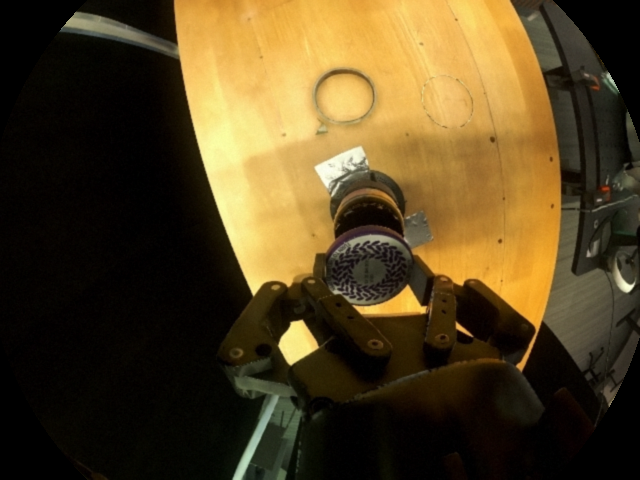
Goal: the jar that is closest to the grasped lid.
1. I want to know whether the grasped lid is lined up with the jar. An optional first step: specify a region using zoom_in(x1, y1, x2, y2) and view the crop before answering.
zoom_in(270, 160, 460, 350)
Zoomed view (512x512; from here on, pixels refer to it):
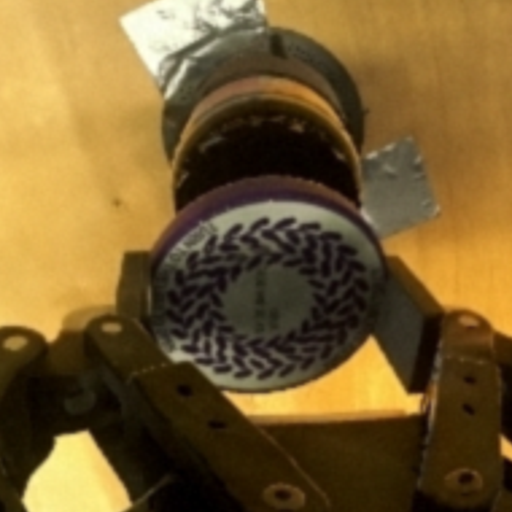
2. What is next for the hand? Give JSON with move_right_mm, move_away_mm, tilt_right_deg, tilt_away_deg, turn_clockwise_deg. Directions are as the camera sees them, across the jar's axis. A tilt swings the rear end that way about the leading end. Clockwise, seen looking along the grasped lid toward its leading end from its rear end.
{"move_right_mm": 1.8, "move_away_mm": -7.1, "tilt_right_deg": -8, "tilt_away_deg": -9, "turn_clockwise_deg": 0}
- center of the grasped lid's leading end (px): (263, 284)
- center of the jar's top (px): (267, 219)
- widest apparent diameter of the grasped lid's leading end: 238 px
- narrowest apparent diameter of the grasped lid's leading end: 193 px
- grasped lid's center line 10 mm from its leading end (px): (269, 306)
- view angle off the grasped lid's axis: 37°
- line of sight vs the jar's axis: 21°
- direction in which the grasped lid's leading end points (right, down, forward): [0.03, -0.49, 0.87]
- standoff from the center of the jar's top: 31.3 mm
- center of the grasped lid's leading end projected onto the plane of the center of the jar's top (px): (262, 240)
